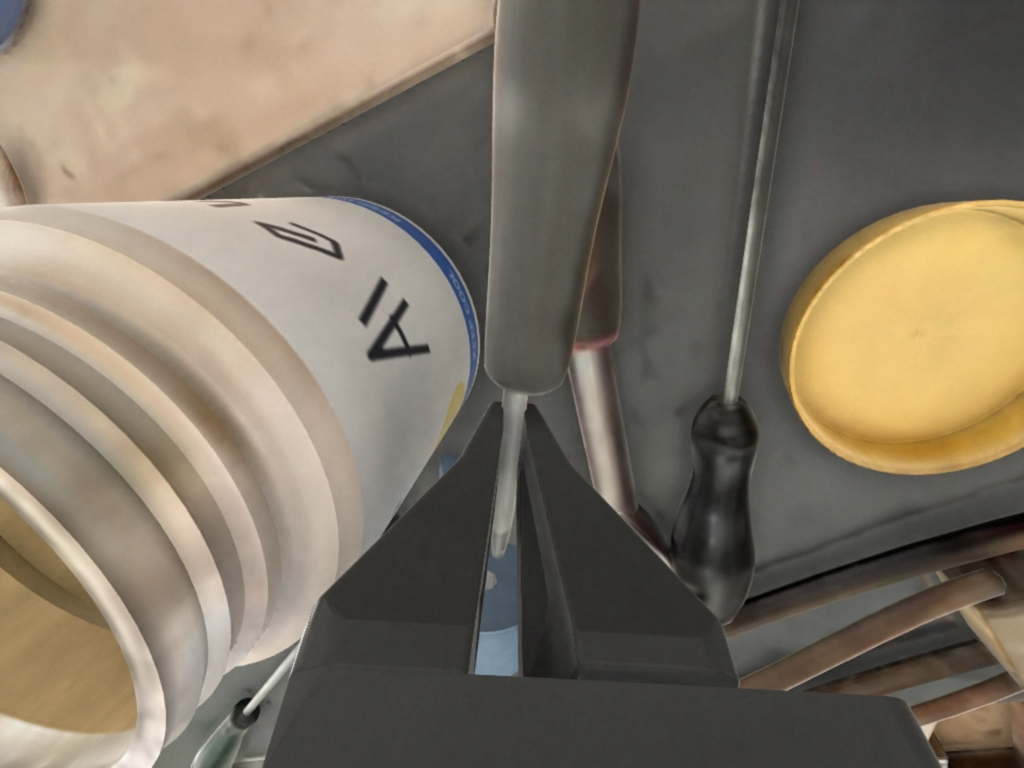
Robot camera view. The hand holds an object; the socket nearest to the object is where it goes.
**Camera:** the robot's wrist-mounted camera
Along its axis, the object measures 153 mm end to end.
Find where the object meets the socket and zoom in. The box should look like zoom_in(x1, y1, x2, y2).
zoom_in(400, 450, 560, 610)
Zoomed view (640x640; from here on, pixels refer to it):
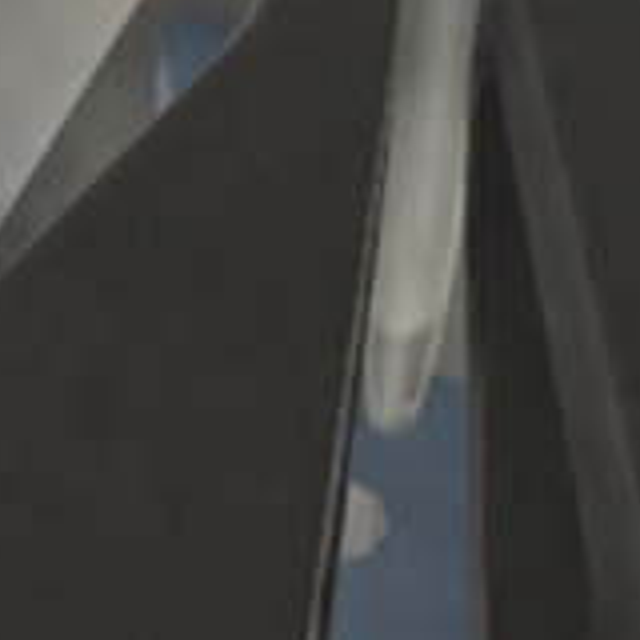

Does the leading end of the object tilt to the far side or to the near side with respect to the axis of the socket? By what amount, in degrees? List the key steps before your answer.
Leading end at (391, 419)
30 mm back along its center line: (425, 133)
If it were straight, that would be at (426, 100)
The difference has a component of 29.8 px to the near side
At about 8.02 px/mm, that's 29.8 / 8.02 = 3.7 mm
Its back end leans asin(3.7 / 30) = 7° that way, so its leading end points to the far side
Answer: 7° to the far side

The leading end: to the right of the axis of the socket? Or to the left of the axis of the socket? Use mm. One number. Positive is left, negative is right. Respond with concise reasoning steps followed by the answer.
Leading end at (391, 419), socket at (334, 518)
Gap along the axis ≈ 9.1 mm
Pushed straight in, it lands at (381, 506)
Its miss has a component of 45.3 px right
Scale that way ≈ 12.44 px/mm
Offset = 45.3 / 12.44 = 3.6 mm
Answer: -3.6

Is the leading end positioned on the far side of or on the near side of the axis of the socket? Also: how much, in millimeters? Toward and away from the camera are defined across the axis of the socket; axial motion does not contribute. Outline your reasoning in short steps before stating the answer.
Leading end at (391, 419), socket at (334, 518)
Gap along the axis ≈ 9.1 mm
Pushed straight in, it lands at (381, 506)
Its miss has a component of 16.8 px to the far side
Scale that way ≈ 9.57 px/mm
Offset = 16.8 / 9.57 = 1.8 mm
Answer: 1.8 mm to the far side

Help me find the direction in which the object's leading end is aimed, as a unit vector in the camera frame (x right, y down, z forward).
[-0.09, 0.86, 0.50]

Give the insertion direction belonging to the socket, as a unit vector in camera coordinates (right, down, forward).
[-0.10, 0.91, 0.39]
